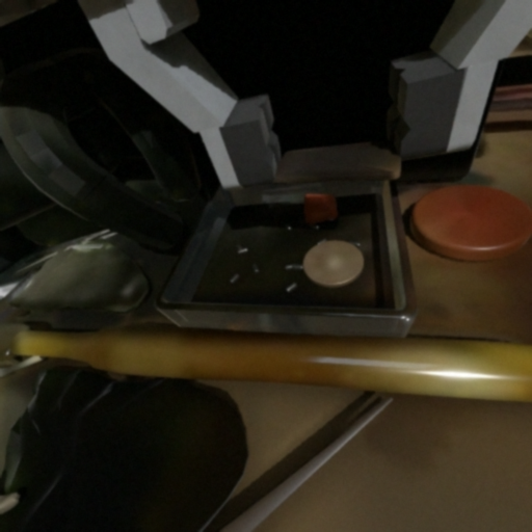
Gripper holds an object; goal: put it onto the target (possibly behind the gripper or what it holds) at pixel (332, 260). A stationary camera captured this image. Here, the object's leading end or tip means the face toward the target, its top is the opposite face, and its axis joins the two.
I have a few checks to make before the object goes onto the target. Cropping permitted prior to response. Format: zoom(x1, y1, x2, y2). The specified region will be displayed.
zoom(230, 120, 460, 350)
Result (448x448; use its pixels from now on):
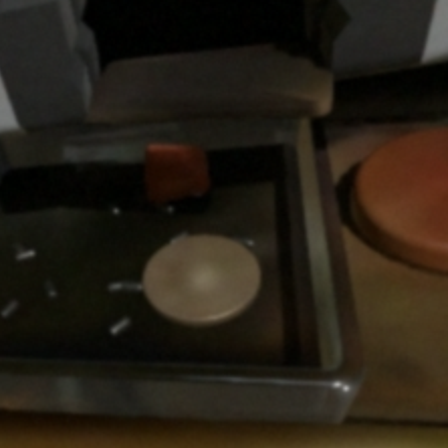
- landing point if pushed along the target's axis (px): x=215, y=258

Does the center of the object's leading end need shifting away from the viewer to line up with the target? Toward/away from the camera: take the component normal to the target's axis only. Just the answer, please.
no
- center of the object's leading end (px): x=202, y=92
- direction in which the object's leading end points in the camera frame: [0.25, 0.67, 0.69]
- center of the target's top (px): x=199, y=274

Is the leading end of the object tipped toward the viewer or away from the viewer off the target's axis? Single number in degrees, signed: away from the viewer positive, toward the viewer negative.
-2

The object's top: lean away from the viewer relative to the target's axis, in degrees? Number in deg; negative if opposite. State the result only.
2
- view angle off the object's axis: 62°
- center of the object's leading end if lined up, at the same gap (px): x=180, y=110
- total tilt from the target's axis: 2°
